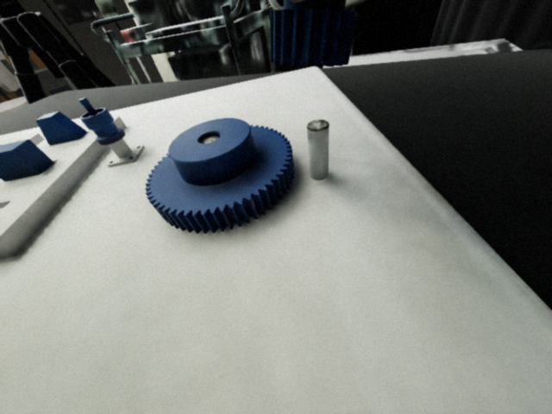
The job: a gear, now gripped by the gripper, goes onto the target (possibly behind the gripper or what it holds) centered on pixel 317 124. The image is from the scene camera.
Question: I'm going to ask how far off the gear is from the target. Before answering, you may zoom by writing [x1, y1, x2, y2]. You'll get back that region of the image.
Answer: [210, 0, 440, 230]
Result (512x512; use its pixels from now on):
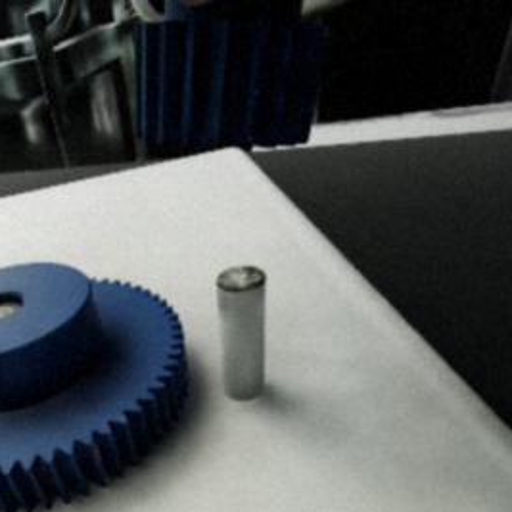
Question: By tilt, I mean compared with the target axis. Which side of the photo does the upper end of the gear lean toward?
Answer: The right.
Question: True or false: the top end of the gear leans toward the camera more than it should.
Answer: False
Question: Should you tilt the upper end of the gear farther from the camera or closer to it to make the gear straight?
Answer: closer
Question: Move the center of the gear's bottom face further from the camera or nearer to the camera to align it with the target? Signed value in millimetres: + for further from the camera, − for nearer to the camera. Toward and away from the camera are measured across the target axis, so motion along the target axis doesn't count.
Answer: 0.4
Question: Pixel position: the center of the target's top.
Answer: (240, 276)
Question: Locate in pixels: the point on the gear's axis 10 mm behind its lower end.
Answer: (230, 32)
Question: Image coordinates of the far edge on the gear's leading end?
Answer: (219, 129)
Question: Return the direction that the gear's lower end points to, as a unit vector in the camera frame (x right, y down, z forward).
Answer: [-0.01, 0.77, 0.64]
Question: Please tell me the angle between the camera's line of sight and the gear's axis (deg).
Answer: 85
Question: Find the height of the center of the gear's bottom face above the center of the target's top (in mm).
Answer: 18.9
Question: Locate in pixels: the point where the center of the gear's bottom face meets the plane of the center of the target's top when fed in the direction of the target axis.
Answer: (227, 279)
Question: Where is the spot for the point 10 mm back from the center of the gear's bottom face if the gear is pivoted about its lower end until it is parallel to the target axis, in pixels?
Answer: (215, 34)
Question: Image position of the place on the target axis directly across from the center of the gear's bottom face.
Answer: (236, 134)
